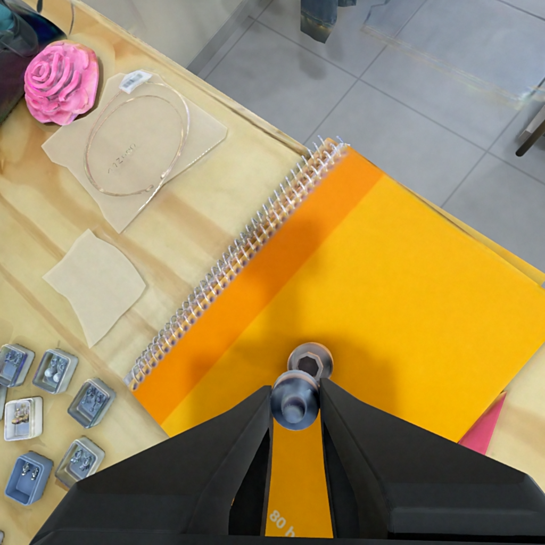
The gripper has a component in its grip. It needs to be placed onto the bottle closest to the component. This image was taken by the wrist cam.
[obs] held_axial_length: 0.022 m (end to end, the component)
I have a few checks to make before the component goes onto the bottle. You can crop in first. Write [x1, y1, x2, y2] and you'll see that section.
[240, 330, 340, 430]
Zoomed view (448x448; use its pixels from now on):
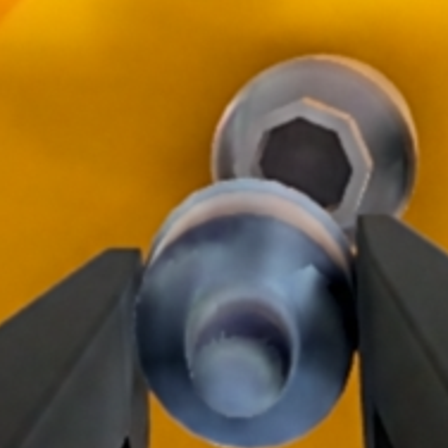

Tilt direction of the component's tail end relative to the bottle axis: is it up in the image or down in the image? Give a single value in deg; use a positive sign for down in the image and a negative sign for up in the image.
4

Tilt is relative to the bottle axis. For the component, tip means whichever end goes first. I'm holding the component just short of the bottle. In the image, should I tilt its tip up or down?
Down

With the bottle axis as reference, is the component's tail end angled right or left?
Right

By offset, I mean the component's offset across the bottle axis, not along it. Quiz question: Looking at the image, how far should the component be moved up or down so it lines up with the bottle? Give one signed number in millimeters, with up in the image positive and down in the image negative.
+6.9 mm

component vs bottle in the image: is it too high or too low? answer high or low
low

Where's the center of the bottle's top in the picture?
(301, 169)

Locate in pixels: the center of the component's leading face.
(253, 292)

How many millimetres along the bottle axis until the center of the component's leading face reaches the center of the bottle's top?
Unclear from nearly end-on: roughly 22 to 38 mm. A side view would help.

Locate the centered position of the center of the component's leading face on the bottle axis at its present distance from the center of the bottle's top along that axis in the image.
(268, 198)

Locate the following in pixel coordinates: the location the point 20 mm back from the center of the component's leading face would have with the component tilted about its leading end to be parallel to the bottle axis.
(216, 340)
